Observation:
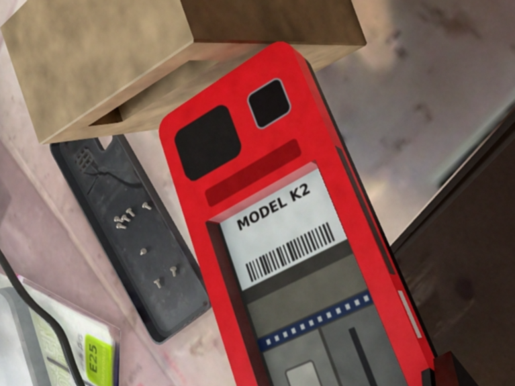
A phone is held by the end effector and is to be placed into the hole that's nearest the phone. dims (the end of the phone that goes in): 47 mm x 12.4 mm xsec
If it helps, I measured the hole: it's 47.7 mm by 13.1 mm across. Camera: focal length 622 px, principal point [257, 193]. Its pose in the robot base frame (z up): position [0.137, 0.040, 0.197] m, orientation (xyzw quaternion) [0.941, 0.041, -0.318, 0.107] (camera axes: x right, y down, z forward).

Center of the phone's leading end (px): [229, 87]
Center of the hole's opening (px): [151, 94]
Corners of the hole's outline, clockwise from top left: [87, 126], [189, 60], [222, 59], [120, 122]
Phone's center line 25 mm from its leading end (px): [256, 162]
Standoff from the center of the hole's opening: 5.9 mm
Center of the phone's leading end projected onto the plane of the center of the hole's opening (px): [222, 68]
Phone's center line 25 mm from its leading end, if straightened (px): [258, 169]
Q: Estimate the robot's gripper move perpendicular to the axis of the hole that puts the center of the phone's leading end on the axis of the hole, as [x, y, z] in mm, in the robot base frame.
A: [-16.0, -7.6, 13.0]
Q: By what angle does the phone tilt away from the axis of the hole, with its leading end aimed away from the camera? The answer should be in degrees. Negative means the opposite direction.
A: 18
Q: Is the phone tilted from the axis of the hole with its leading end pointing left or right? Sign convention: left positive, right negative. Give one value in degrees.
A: 0
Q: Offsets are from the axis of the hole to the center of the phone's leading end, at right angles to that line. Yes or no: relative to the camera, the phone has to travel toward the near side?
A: No
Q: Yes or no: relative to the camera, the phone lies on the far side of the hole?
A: No
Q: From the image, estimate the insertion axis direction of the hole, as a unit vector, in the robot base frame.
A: [-0.43, 0.90, 0.00]
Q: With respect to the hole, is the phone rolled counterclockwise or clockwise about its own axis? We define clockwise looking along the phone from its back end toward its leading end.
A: Clockwise
